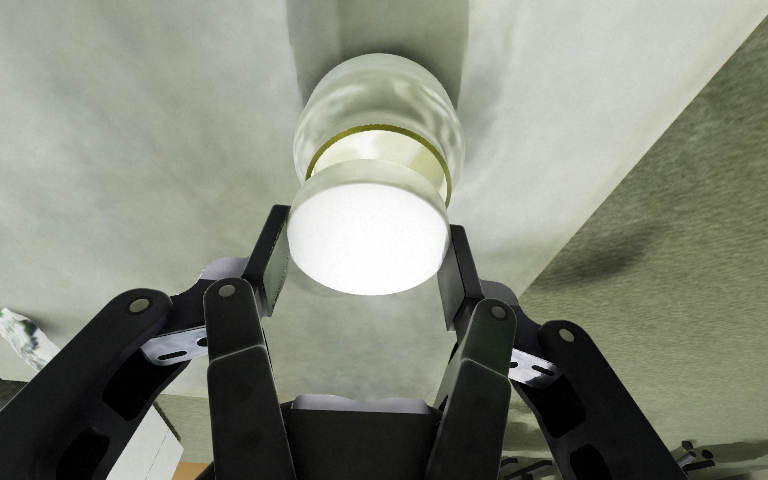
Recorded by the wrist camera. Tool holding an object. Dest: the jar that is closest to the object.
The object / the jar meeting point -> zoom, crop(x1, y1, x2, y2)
crop(210, 40, 480, 310)
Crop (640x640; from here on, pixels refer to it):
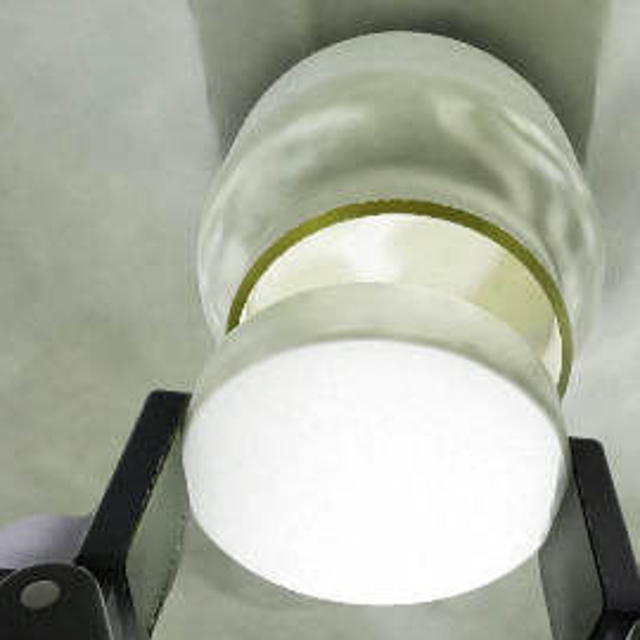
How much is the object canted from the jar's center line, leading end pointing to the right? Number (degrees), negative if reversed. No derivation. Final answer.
0
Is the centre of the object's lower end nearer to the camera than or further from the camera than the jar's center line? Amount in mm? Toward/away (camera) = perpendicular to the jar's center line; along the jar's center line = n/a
Further, 11 mm
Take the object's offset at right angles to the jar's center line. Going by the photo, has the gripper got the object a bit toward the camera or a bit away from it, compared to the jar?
A bit away from the camera, 11 mm.
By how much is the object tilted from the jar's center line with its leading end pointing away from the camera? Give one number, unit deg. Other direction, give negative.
-4
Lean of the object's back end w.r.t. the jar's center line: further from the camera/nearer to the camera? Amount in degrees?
Further, 4°
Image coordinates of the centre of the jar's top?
x=398, y=373
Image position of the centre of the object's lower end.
x=378, y=442
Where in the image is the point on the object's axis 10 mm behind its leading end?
x=376, y=483
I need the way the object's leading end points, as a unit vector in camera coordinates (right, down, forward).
[0.01, -0.72, 0.70]
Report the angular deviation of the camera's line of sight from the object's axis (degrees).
43°
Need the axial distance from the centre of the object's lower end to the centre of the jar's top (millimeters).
6 mm
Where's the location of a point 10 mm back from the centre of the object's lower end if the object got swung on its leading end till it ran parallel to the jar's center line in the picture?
x=376, y=481
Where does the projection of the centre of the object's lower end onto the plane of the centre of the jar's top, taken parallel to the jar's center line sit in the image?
x=379, y=422
